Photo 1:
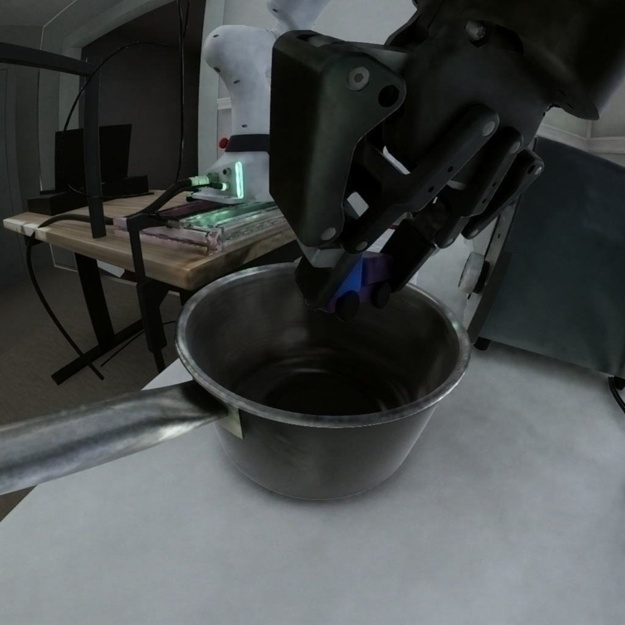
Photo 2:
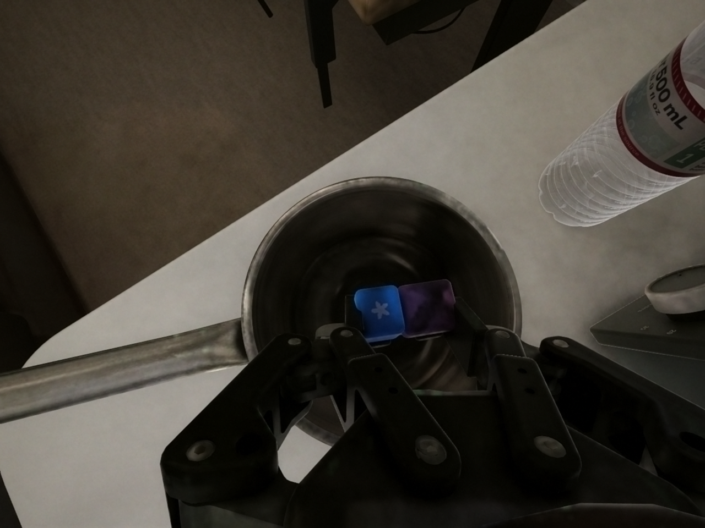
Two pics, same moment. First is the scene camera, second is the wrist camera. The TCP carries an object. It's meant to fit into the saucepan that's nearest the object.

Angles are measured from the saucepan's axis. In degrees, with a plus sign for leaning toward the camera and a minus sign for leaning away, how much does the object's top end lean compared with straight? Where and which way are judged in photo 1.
-9°

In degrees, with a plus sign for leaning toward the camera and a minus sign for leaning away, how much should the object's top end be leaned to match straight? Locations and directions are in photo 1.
+9°

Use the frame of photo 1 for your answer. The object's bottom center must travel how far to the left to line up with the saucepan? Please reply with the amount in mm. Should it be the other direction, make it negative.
11.6

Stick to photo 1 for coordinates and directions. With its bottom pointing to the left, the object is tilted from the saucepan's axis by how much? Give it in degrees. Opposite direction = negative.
-3

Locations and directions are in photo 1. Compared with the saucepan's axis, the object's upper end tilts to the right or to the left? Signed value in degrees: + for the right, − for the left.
-3

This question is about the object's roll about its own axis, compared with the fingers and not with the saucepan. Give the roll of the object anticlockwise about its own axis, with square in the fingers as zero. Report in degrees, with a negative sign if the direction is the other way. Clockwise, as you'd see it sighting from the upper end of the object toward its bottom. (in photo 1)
9

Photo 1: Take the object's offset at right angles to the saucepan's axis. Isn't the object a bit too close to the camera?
Yes

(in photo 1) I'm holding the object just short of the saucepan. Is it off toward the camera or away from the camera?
It's off toward the camera.
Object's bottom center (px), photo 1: [347, 309]
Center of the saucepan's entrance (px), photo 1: [325, 311]
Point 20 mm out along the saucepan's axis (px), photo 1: [327, 276]
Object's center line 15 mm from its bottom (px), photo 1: [349, 281]
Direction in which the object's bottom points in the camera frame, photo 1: [-0.02, 0.94, 0.33]
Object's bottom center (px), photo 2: [396, 319]
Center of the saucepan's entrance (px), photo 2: [380, 304]
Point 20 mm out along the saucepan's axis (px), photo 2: [383, 301]
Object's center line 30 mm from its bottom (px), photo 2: [407, 306]
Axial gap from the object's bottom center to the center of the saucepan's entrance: 3.4 mm
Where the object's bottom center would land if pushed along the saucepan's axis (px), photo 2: [395, 320]
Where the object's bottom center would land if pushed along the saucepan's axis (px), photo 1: [347, 314]

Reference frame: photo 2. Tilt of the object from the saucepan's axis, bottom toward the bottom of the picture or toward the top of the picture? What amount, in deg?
Down, 9 deg
